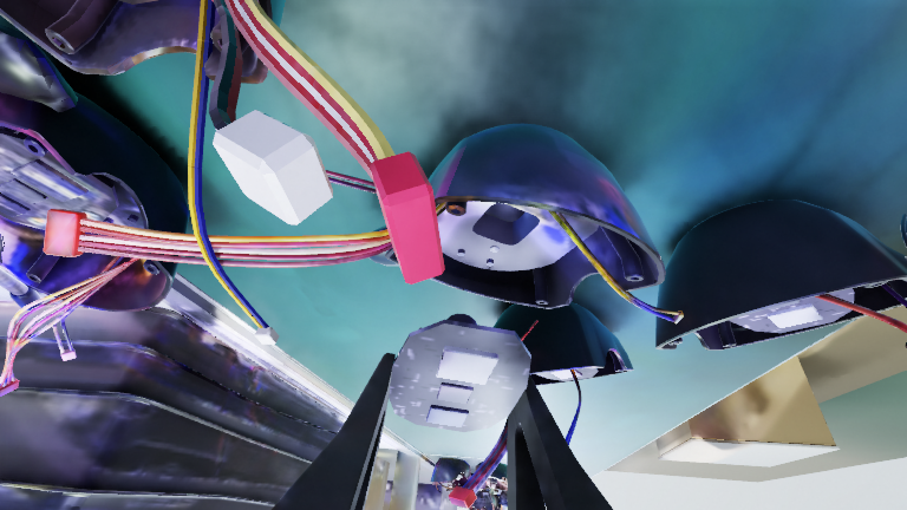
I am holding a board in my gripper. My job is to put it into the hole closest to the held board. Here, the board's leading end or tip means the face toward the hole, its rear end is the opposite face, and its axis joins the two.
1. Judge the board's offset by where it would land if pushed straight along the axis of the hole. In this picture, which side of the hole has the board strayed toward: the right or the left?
It has strayed toward the left.

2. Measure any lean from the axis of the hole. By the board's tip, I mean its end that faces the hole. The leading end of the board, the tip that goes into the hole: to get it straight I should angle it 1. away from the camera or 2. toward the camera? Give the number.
2

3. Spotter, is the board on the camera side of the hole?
No

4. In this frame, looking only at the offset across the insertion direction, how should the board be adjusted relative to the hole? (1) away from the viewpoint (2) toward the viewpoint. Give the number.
2
